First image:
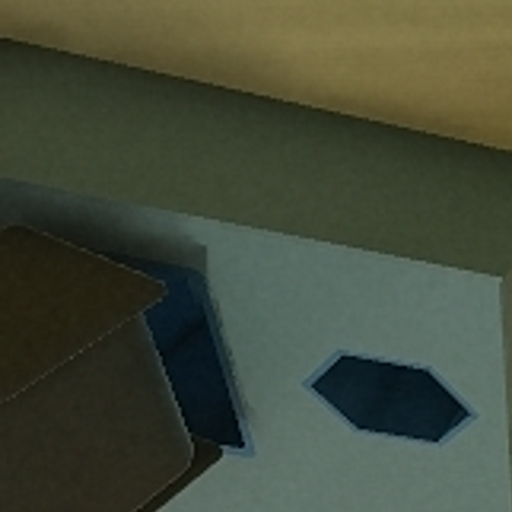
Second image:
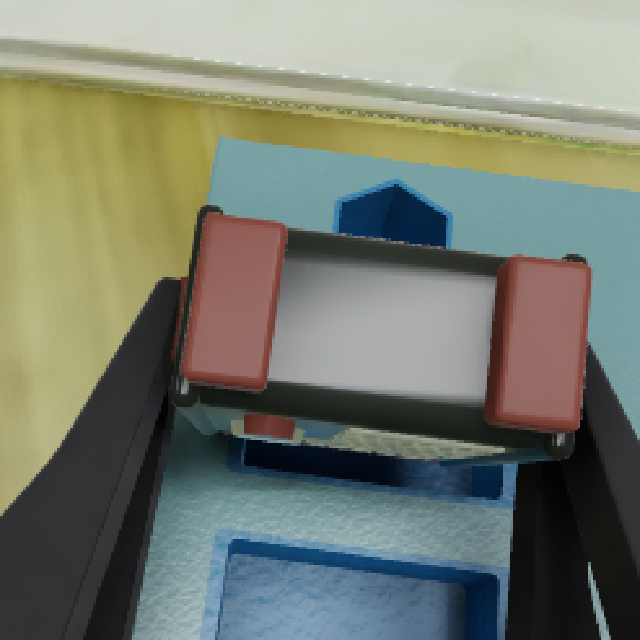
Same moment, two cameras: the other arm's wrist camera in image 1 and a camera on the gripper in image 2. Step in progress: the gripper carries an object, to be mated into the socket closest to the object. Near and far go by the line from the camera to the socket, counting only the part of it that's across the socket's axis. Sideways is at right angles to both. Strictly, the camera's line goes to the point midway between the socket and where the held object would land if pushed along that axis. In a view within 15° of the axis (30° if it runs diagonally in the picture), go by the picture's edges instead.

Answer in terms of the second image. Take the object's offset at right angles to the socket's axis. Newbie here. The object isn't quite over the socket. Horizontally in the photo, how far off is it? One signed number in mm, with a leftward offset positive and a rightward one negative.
+9.8 mm

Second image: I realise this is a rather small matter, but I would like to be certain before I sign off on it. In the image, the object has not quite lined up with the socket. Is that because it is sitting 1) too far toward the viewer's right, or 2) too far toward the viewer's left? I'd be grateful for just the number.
2

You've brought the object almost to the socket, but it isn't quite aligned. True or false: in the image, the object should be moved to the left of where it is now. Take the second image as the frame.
False

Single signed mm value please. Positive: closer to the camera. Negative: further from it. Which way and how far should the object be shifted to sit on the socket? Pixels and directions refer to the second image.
1.2

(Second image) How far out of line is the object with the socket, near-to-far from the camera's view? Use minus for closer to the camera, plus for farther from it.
+1.2 mm

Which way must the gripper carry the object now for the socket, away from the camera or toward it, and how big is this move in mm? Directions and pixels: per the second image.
Toward the camera, 1.2 mm.

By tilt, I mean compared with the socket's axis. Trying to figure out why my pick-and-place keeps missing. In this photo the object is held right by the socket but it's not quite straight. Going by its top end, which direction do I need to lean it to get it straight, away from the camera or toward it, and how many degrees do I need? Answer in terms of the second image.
Away from the camera, 11°

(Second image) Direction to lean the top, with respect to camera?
Away from the camera.
